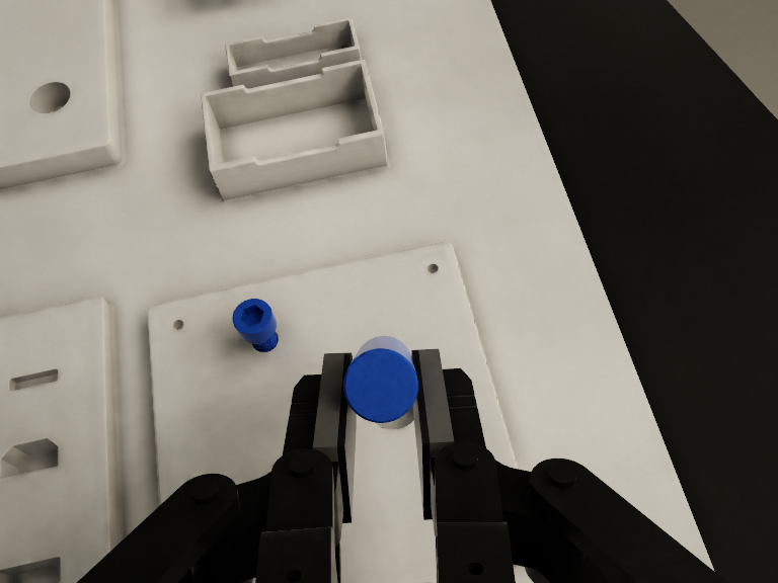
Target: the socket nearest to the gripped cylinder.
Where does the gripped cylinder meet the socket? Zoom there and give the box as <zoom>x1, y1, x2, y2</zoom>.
<zoom>220, 90, 620, 490</zoom>
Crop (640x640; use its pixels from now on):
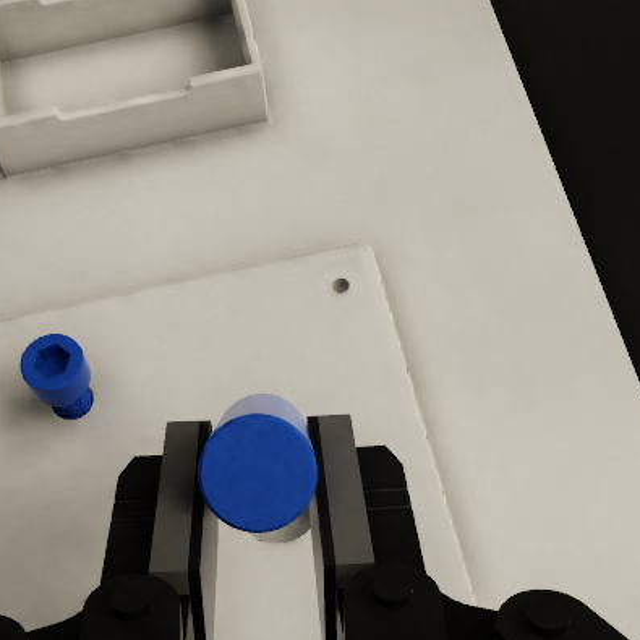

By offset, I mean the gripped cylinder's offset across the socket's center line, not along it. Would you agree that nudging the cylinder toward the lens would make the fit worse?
Yes

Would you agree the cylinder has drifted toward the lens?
Yes

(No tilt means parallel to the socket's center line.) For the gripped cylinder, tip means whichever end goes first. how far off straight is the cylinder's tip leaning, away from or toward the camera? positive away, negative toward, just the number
+28°

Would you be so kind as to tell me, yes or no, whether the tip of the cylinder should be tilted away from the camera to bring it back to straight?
No
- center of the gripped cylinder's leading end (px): (262, 439)
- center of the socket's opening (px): (277, 501)
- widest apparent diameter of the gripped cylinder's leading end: 92 px
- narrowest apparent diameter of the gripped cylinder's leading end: 92 px
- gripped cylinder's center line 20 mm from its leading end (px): (260, 451)
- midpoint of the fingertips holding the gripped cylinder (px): (261, 492)
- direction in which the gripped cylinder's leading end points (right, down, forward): [0.01, 0.00, 1.00]
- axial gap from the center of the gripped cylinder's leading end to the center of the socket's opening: 36 mm
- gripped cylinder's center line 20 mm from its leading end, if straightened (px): (252, 391)
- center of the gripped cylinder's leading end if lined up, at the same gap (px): (262, 431)
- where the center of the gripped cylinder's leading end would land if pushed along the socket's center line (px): (277, 508)
